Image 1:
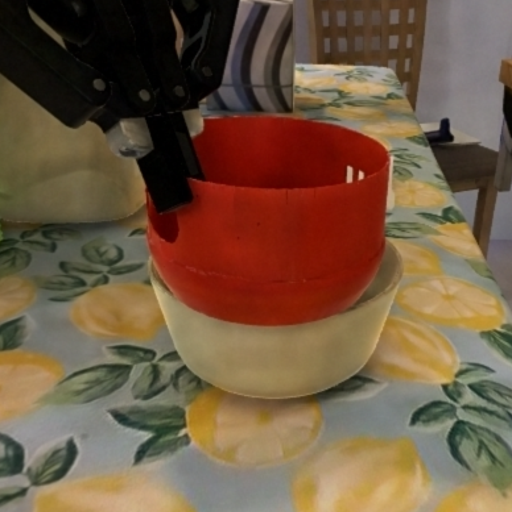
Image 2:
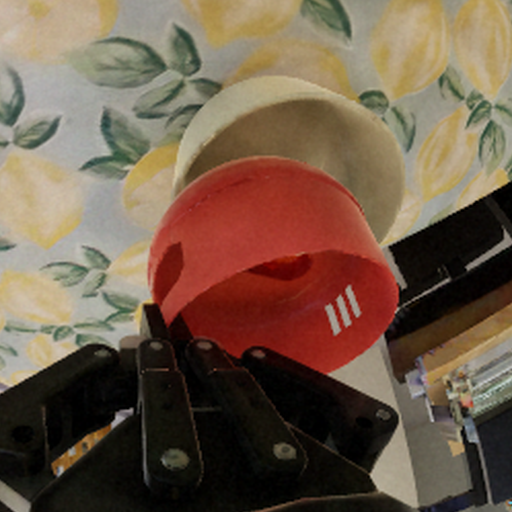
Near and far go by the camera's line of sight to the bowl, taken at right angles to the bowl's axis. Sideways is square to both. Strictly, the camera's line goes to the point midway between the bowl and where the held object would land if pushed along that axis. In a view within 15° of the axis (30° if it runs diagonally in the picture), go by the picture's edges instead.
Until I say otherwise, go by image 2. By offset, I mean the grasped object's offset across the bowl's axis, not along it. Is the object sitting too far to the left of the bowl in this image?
Yes
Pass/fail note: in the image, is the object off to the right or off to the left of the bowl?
Off to the left
